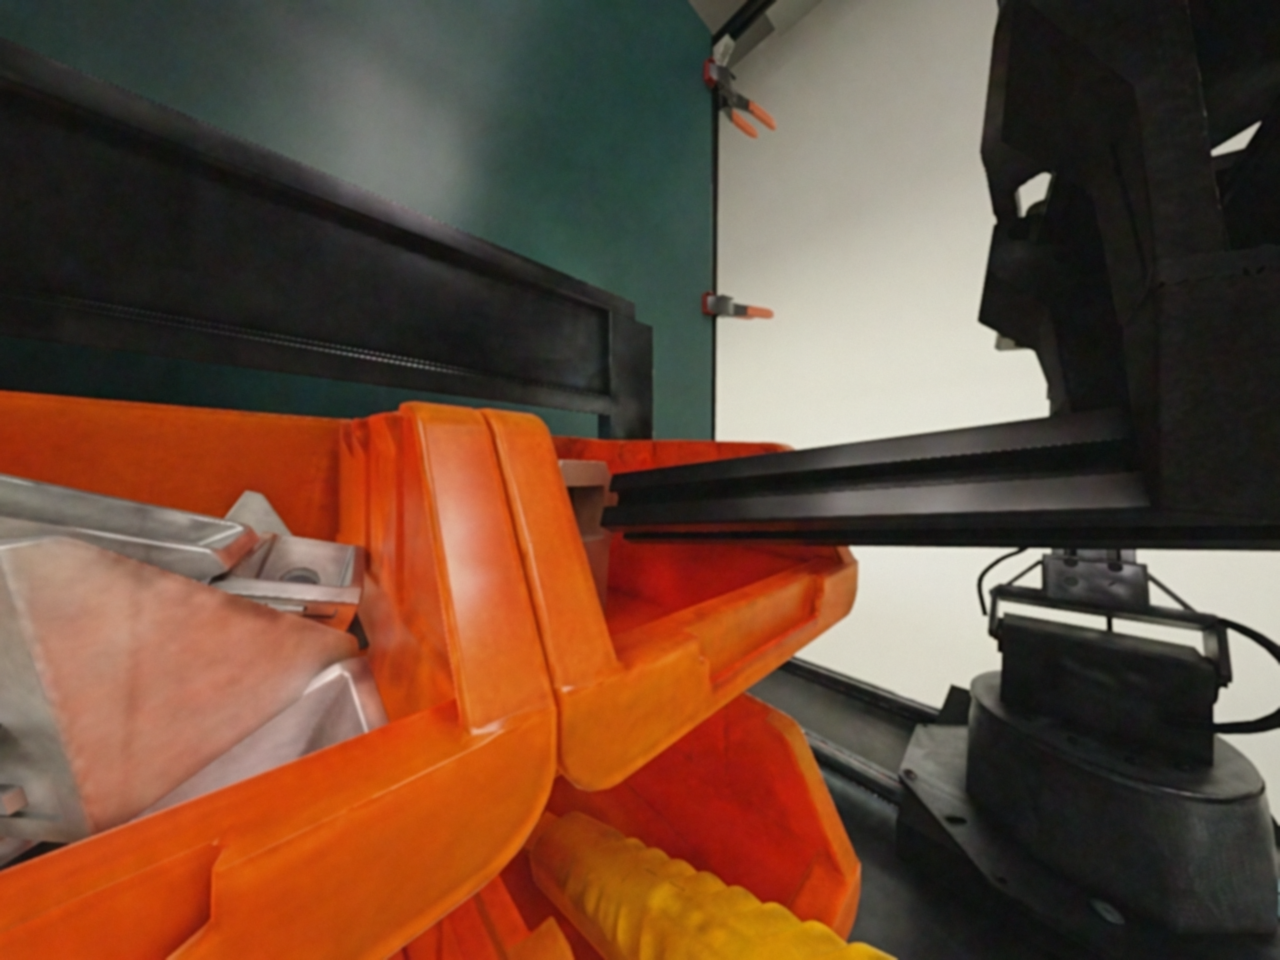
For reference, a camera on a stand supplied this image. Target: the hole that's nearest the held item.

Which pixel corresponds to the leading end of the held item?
(623, 509)

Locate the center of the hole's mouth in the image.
(585, 513)

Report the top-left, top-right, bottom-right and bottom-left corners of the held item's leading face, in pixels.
(612, 472), (644, 495), (633, 545), (598, 525)

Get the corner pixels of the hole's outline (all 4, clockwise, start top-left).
(564, 486), (604, 485), (604, 538), (563, 545)

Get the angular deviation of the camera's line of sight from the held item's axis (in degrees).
51 degrees

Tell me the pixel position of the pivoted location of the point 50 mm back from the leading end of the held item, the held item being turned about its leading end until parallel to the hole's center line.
(759, 520)

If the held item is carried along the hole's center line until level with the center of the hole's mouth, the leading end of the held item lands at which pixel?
(593, 507)

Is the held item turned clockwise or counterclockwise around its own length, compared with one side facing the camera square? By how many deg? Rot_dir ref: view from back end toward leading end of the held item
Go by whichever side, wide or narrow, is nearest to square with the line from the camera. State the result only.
Clockwise, 25 degrees

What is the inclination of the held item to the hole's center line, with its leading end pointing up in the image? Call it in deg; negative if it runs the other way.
-6

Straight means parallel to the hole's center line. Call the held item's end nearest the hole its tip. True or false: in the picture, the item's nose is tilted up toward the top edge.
False

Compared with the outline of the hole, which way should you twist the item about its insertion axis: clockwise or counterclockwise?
Twist it counterclockwise.

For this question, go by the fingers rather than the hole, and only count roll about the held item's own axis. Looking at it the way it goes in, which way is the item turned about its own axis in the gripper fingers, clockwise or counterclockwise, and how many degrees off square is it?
10° clockwise

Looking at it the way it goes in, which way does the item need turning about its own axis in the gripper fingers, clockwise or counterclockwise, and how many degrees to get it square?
10° counterclockwise

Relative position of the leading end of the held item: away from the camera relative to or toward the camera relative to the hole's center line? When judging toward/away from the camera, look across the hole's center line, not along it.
Away

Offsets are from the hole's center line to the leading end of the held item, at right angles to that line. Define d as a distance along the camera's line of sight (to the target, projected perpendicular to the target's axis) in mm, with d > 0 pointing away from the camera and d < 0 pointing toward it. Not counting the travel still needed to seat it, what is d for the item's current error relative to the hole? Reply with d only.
4

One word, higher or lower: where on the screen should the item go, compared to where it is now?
lower

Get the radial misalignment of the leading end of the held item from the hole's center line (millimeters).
5 mm
